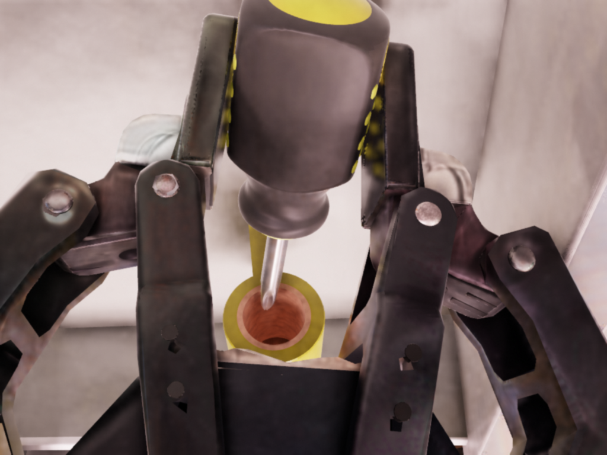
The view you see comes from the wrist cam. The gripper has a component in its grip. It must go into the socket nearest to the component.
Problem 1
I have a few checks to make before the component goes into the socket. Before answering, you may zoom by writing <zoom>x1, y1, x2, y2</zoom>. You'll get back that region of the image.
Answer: <zoom>160, 110, 390, 340</zoom>
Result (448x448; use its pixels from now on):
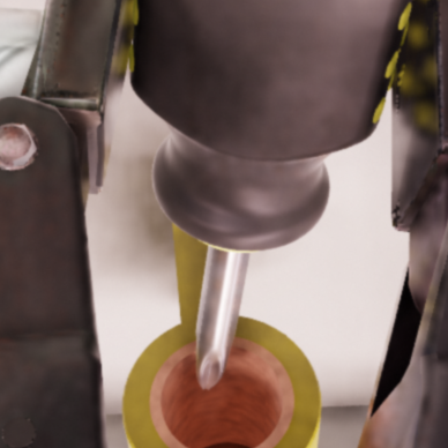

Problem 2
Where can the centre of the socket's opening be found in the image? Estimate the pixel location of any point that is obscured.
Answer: (221, 399)

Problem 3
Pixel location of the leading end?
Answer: (205, 386)

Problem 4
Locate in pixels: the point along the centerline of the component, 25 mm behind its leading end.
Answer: (224, 279)

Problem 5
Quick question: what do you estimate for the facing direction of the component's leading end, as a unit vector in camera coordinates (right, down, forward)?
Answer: [-0.15, 0.72, 0.67]

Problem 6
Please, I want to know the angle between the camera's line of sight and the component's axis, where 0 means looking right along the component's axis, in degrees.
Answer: 39

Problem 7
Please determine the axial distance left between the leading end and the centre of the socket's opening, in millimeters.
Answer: 0.5

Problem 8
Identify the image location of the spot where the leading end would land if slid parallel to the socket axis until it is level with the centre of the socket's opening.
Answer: (205, 388)

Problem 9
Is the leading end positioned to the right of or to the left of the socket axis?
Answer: Left

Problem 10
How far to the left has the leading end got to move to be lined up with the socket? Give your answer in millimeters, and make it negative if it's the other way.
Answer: -2.4

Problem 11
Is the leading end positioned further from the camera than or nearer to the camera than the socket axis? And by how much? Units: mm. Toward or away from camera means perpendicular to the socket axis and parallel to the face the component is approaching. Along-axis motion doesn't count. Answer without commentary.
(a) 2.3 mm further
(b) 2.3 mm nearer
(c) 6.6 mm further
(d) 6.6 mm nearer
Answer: a

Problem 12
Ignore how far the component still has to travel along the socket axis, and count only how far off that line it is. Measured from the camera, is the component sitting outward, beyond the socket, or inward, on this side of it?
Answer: Outward

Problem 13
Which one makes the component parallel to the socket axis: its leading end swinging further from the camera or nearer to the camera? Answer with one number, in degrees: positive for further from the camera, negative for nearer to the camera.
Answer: 12

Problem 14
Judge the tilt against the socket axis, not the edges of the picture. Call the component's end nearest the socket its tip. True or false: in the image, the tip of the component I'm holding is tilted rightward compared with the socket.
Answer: False
